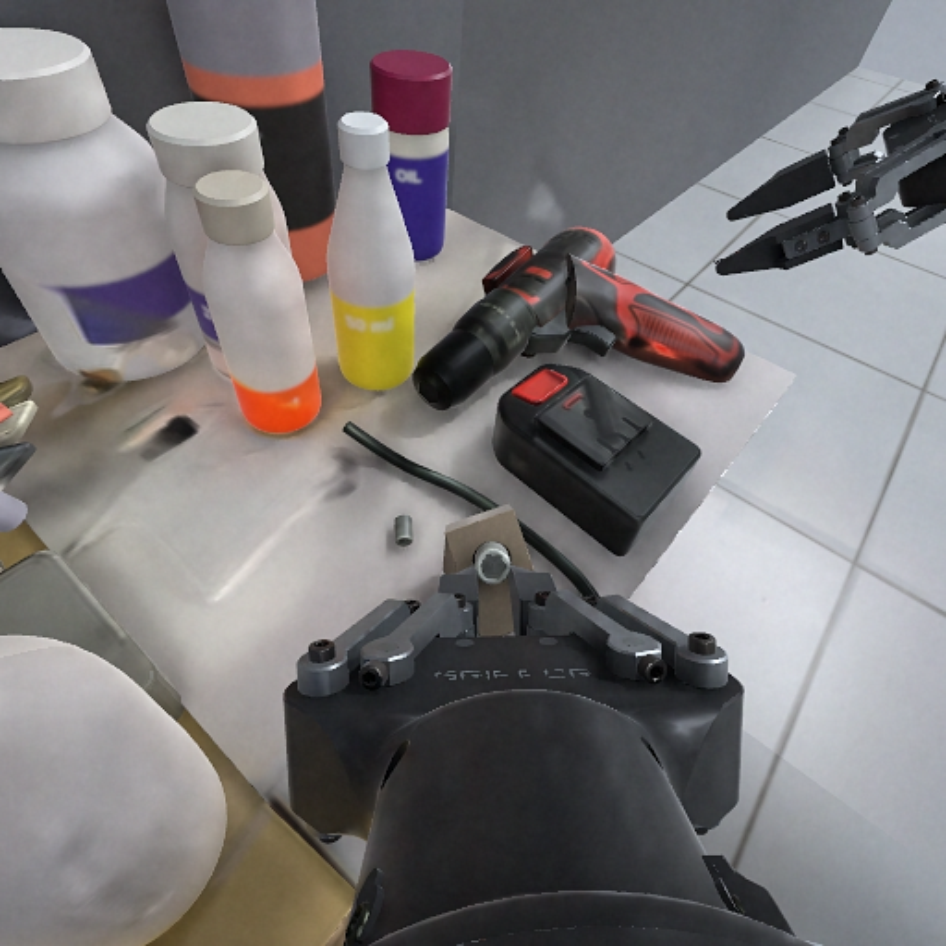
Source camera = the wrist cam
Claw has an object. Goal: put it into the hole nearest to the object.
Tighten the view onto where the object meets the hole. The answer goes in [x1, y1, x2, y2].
[380, 450, 570, 640]
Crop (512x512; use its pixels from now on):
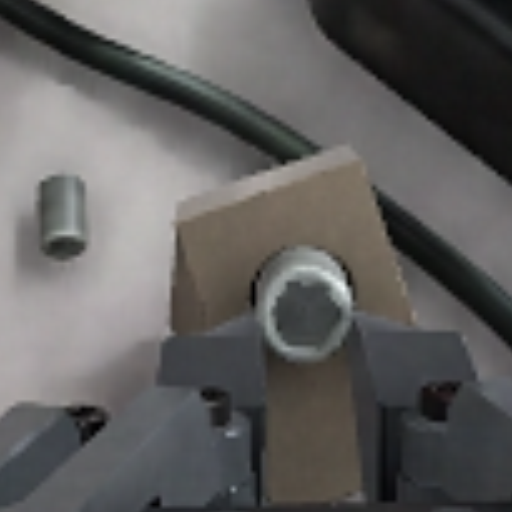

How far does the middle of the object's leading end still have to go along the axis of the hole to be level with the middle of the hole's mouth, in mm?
Hard to tell from nearly end-on: about 0 to 4 mm. A look from the side would settle it.

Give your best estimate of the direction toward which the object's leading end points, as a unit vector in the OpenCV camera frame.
[0.01, -0.06, 1.00]

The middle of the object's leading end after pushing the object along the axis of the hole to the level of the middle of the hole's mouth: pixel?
(301, 289)

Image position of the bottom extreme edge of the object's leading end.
(301, 335)

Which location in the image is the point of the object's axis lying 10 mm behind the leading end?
(303, 304)

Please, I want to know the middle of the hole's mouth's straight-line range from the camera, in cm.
24.4 cm

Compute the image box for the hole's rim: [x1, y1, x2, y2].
[248, 245, 358, 354]

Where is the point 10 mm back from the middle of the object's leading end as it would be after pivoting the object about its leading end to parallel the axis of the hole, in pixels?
(305, 302)

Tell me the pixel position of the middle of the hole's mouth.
(303, 300)

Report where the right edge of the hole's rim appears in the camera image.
(358, 299)

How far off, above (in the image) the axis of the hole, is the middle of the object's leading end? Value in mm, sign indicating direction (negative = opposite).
1.5

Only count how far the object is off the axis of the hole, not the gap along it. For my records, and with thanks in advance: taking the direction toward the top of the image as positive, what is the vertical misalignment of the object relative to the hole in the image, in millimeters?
+1.5 mm

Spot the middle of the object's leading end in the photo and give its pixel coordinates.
(301, 290)
